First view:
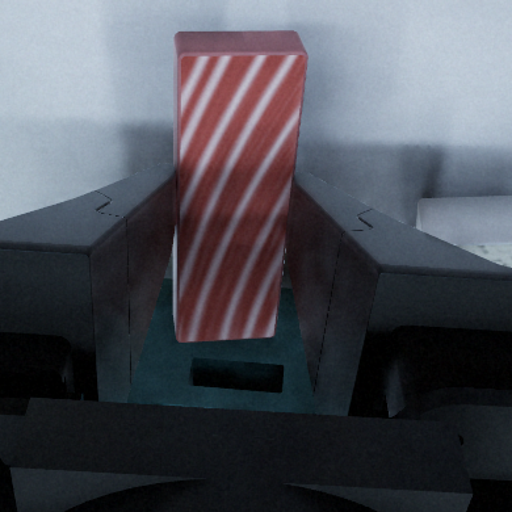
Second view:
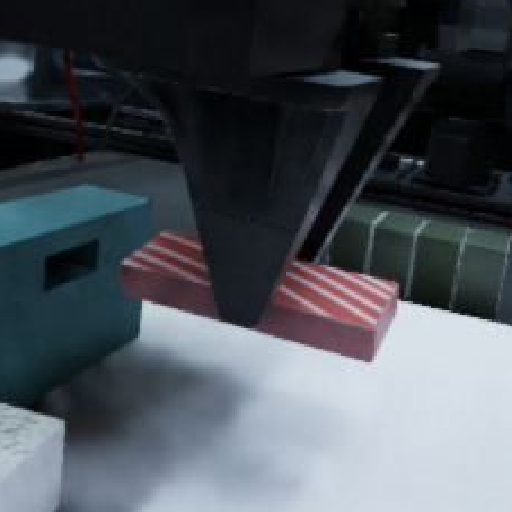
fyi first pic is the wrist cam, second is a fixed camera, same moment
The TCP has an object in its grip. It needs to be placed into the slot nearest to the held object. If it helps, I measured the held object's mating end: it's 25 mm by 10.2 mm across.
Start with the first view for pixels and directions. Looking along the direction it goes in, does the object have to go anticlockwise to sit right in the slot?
No
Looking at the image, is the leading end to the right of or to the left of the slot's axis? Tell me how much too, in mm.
3.9 mm left
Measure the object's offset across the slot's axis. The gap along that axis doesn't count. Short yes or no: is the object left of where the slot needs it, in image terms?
Yes
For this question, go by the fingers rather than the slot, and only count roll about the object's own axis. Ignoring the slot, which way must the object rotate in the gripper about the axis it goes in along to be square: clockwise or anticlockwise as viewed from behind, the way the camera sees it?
clockwise
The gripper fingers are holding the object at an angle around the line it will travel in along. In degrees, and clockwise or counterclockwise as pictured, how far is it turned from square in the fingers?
9 degrees, counterclockwise
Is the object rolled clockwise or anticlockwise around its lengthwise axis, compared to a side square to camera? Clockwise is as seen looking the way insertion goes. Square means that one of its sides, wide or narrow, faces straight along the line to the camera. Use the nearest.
anticlockwise
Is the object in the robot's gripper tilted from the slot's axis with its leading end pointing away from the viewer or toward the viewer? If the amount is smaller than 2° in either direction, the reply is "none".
none
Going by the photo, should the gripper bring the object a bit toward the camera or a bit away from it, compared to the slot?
A bit away from the camera, 5.5 mm.
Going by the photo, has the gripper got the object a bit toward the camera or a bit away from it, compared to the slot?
A bit toward the camera, 5.5 mm.
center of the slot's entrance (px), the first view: (236, 375)
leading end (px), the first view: (223, 327)
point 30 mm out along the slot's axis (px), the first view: (240, 291)
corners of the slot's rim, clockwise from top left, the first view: (192, 357), (284, 365), (282, 393), (187, 385)
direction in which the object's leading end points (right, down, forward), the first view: [-0.05, 0.74, 0.67]
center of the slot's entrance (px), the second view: (72, 264)
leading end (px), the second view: (143, 259)
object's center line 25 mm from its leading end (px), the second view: (217, 278)
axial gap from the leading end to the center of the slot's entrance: 22.5 mm
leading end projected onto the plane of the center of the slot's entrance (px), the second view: (81, 243)
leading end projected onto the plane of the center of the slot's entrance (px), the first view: (221, 388)
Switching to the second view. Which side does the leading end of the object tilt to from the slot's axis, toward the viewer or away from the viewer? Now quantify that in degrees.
1° away
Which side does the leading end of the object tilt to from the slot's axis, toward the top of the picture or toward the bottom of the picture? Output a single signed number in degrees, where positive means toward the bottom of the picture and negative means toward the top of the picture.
0
